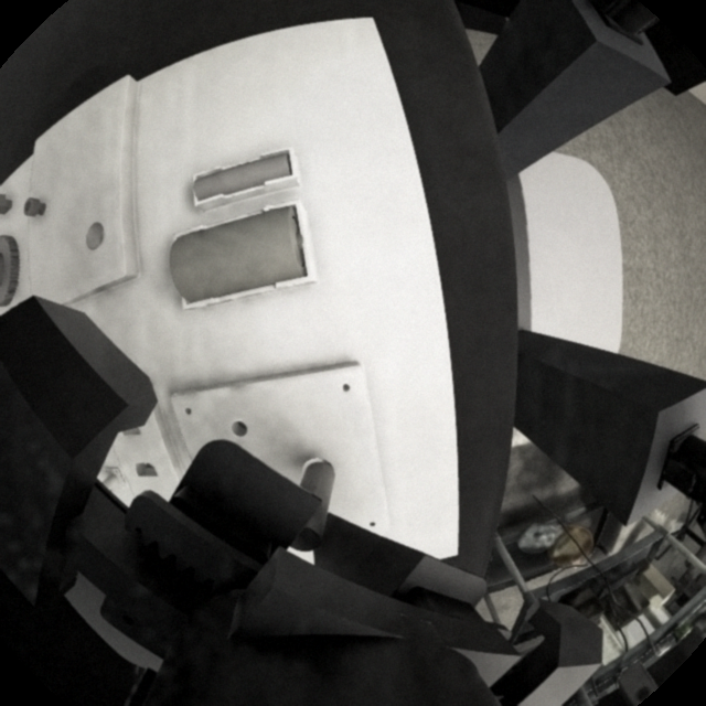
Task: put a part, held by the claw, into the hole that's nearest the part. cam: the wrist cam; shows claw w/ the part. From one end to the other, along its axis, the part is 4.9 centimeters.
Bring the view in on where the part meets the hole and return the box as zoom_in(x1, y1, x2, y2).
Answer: zoom_in(260, 400, 420, 560)
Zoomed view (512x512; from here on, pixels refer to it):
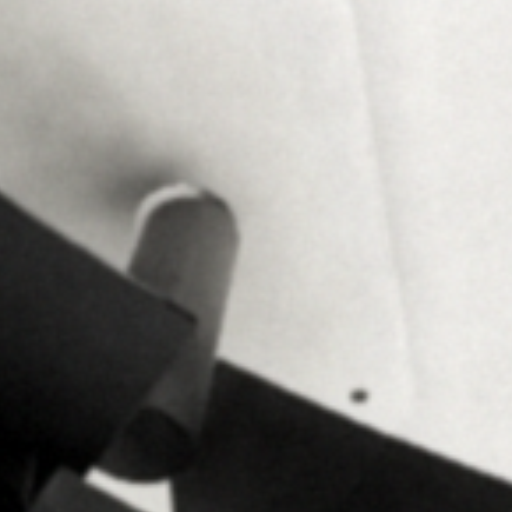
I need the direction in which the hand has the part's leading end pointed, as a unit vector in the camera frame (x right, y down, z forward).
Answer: [0.07, -0.21, 0.98]
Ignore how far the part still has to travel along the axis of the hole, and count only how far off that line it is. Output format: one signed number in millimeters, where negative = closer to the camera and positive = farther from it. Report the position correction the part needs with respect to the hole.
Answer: 3.8
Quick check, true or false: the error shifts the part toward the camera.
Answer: True
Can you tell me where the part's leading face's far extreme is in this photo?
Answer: (186, 272)
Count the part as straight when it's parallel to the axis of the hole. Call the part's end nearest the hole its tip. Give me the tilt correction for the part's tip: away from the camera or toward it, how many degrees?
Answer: Away from the camera, 2°
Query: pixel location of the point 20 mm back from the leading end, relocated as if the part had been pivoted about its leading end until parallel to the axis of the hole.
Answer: (181, 307)
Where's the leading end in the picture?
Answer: (192, 235)
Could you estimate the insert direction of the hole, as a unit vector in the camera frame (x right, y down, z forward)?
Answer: [-0.02, -0.18, 0.98]
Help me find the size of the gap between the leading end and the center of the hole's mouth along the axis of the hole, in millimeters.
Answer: 8.0 mm
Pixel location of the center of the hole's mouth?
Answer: (185, 228)
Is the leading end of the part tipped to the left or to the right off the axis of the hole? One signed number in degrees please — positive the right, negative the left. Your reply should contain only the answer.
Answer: 5
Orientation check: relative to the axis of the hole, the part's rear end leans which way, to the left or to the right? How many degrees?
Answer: Left, 5 degrees
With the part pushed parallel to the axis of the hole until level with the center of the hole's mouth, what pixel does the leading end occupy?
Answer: (195, 211)
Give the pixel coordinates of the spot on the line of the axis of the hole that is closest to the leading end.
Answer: (181, 253)
